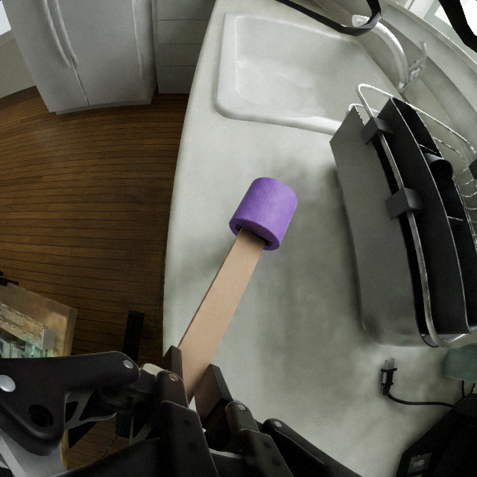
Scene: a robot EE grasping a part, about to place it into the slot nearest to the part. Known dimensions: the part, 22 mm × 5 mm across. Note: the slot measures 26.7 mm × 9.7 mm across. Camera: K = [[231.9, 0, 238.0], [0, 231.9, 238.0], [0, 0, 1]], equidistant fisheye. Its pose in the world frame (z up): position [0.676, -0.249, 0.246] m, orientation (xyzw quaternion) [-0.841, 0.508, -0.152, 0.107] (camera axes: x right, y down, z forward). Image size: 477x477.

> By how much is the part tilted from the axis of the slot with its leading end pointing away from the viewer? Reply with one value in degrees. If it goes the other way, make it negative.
12.0
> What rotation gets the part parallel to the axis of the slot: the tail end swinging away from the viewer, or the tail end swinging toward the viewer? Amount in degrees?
Away, 12.0°
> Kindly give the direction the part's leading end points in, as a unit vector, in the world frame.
[0.98, 0.01, -0.21]
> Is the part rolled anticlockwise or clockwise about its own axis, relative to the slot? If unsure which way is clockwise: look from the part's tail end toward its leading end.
Clockwise
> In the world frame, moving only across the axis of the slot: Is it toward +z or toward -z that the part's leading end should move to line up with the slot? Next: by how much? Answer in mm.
-z, 2.8 mm
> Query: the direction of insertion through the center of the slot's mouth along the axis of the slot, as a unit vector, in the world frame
[1.00, 0.00, 0.00]
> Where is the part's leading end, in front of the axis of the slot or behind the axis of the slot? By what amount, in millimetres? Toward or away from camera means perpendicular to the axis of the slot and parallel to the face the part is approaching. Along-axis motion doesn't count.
In front, 2.8 mm
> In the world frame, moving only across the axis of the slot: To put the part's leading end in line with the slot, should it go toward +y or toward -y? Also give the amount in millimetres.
-y, 0.2 mm
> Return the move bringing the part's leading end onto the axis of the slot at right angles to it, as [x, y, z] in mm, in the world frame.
[0.0, -0.2, -2.8]
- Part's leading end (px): (253, 235)
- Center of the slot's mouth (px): (253, 235)
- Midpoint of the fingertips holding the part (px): (186, 369)
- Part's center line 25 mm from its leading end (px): (240, 261)
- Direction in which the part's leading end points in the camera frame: [0.39, -0.74, 0.55]
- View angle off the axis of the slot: 66.4°
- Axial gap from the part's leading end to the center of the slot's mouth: 1.4 mm
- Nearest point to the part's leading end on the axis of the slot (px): (252, 237)
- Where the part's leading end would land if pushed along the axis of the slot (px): (254, 234)
